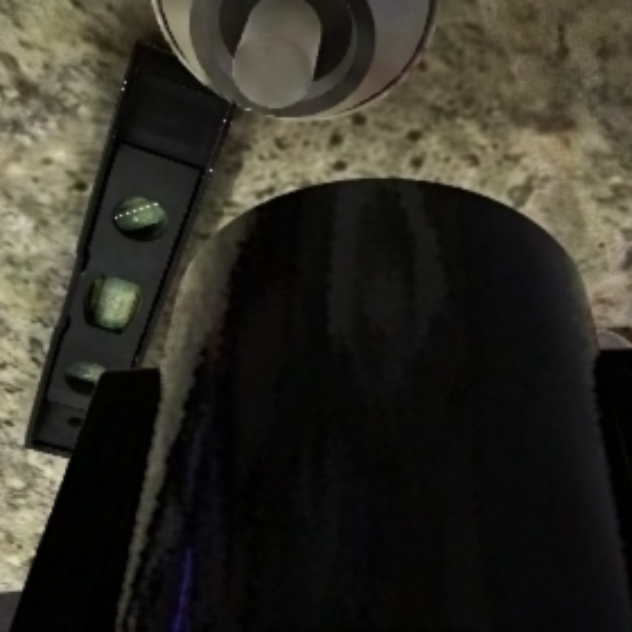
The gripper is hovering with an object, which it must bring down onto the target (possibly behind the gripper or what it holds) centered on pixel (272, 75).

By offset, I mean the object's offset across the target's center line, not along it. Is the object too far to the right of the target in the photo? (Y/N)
Y

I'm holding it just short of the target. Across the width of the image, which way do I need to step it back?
To the left.

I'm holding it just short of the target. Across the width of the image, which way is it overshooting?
To the right.

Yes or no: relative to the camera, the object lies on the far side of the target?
Yes

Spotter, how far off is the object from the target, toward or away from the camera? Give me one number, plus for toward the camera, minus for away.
-16.9 mm

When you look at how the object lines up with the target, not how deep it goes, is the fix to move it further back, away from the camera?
No

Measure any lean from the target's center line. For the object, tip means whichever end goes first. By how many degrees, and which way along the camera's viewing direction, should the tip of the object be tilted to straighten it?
5.7° away from the camera

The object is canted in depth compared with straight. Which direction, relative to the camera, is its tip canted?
Toward the camera
